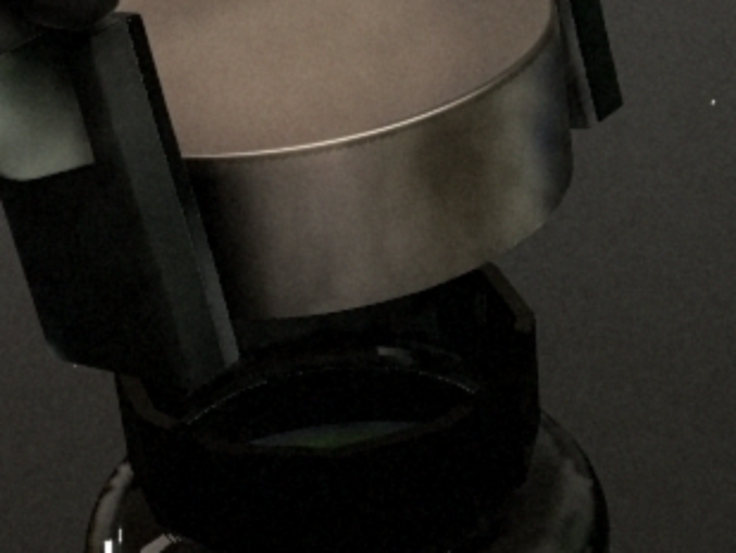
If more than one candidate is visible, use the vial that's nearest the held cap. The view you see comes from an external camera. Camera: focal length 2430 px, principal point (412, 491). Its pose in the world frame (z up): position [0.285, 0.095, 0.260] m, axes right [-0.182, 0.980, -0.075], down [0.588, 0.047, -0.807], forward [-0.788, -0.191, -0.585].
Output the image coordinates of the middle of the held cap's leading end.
(322, 193)

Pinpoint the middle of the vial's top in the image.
(323, 336)

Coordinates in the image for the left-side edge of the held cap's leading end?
(73, 234)

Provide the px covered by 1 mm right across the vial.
8.8

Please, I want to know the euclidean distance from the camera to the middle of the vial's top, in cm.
27.7 cm

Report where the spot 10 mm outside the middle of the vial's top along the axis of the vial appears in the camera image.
(314, 260)

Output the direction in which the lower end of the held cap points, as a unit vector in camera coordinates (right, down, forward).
[0.14, 0.83, 0.54]

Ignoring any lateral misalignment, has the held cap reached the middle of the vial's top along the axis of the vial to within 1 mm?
no

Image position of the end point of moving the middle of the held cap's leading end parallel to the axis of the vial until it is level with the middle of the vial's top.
(340, 353)

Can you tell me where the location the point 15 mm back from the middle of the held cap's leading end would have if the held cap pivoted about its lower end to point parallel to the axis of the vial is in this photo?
(308, 66)

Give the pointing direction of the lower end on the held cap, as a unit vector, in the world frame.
[0.04, 0.08, -1.00]

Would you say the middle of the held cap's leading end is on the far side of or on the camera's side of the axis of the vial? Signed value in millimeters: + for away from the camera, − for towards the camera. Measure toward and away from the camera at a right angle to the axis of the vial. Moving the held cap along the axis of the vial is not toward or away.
-4

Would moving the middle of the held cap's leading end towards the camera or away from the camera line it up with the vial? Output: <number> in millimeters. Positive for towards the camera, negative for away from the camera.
-4

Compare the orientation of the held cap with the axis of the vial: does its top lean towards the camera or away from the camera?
away

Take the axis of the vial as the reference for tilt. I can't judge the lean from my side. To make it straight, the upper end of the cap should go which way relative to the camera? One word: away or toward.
toward

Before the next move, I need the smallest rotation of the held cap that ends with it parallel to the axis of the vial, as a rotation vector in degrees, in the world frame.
[-4, 2, 0]

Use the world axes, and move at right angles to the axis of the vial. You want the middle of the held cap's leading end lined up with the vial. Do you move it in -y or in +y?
-y

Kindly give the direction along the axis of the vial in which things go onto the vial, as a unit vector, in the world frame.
[0.00, 0.00, -1.00]

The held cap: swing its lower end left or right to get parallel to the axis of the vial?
left

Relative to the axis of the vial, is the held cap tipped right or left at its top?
left
